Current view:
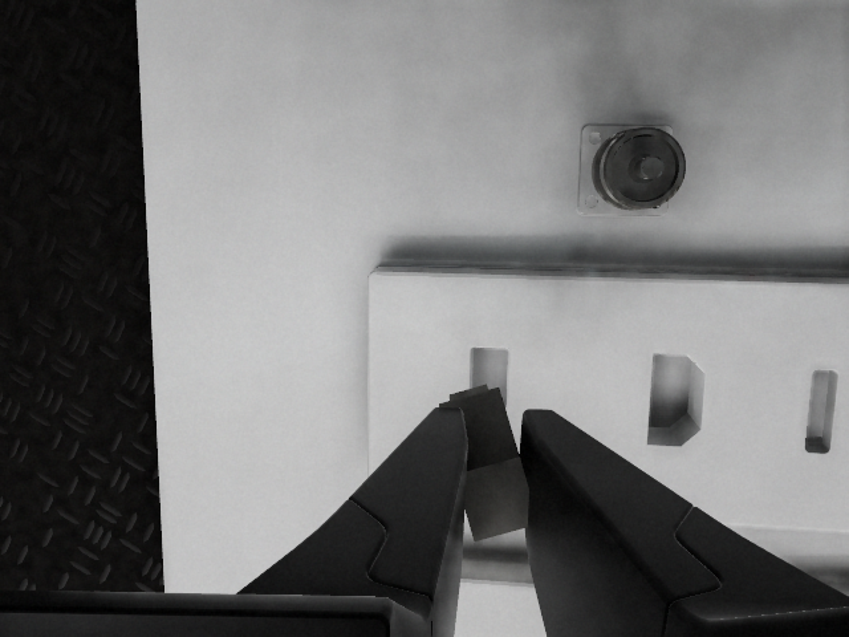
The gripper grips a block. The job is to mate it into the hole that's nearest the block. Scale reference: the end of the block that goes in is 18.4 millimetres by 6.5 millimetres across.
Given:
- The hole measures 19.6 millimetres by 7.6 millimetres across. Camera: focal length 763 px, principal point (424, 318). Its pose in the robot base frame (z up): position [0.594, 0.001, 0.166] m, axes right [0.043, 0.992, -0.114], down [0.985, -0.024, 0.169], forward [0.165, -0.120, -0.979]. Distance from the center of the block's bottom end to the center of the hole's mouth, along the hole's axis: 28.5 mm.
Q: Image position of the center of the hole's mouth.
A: (488, 394)

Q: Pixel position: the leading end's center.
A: (482, 441)

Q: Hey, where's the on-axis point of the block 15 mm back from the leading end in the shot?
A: (490, 472)

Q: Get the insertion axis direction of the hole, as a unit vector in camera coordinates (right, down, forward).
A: [0.11, -0.17, 0.98]

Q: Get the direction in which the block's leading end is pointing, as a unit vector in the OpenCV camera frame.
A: [0.00, -0.14, 0.99]

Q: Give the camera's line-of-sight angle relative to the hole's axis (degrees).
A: 16

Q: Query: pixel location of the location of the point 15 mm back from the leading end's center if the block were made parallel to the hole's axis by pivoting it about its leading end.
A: (478, 474)

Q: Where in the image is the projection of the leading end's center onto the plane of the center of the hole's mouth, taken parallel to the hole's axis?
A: (488, 395)

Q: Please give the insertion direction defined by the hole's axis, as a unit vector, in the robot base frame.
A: [0.00, 0.00, -1.00]

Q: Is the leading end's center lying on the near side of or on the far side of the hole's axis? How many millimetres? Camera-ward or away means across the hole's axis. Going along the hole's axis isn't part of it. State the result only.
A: 0 mm

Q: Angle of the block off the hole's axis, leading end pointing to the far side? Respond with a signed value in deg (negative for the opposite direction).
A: 2

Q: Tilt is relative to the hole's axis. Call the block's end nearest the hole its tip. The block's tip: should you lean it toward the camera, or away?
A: toward

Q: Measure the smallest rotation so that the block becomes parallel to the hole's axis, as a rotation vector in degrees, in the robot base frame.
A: [6, 2, 0]

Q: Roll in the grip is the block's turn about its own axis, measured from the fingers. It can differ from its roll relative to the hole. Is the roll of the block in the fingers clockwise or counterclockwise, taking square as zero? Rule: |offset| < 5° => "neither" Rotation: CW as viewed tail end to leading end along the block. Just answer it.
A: Counterclockwise

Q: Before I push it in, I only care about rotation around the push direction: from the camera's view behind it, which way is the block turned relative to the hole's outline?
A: Counterclockwise

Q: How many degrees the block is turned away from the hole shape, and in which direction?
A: 17° counterclockwise

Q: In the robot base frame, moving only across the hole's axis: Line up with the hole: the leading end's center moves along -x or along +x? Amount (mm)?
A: 0 mm

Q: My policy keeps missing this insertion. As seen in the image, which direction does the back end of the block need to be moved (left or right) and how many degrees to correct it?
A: Left, 6 degrees

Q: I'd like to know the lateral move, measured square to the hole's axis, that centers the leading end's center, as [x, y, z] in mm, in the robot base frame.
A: [-0.1, -0.1, 0.0]
